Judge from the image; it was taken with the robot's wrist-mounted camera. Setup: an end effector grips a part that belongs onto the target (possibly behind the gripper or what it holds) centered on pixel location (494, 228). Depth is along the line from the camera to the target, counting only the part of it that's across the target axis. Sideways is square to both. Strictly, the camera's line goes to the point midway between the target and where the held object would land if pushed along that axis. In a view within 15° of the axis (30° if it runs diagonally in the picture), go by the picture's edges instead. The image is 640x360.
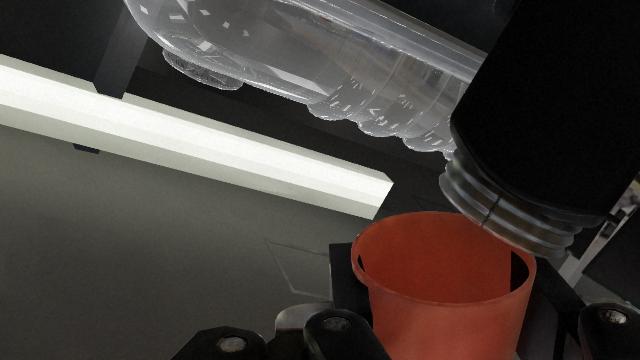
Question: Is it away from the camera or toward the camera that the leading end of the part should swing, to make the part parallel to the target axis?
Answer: away
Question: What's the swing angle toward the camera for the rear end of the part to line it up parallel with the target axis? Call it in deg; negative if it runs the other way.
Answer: 16
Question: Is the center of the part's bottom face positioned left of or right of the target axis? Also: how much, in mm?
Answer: left, 6.7 mm
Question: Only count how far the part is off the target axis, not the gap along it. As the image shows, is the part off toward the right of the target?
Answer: No
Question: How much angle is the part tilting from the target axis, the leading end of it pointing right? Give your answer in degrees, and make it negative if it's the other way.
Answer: -24
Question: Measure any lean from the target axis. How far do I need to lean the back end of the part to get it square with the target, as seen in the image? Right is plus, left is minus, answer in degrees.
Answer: -24°
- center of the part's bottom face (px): [442, 250]
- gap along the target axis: 9.9 mm
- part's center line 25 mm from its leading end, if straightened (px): [387, 337]
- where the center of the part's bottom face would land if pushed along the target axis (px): [465, 214]
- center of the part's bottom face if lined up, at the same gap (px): [470, 264]
